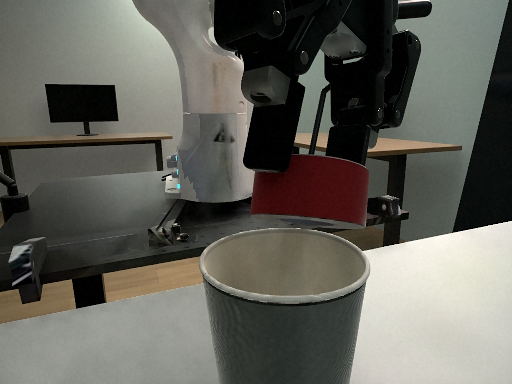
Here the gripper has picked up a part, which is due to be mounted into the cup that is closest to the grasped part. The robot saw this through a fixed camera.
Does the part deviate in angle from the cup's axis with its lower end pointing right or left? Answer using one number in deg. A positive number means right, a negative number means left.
-5
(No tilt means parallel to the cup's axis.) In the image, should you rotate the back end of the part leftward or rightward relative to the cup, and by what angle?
Leftward, 5°
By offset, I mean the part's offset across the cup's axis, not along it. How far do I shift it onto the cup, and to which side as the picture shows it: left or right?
11 mm to the left
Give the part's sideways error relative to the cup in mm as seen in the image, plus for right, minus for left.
+11 mm
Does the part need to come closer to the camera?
No.
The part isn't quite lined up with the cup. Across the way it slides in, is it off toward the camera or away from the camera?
toward
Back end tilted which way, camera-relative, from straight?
Away from the camera.
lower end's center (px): (306, 222)
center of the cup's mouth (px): (283, 256)
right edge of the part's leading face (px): (365, 228)
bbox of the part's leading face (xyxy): [249, 214, 365, 229]
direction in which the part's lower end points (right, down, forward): [-0.11, 0.98, -0.15]
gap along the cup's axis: 24 mm
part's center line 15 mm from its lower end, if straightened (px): (307, 190)
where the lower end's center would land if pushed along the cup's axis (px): (305, 270)
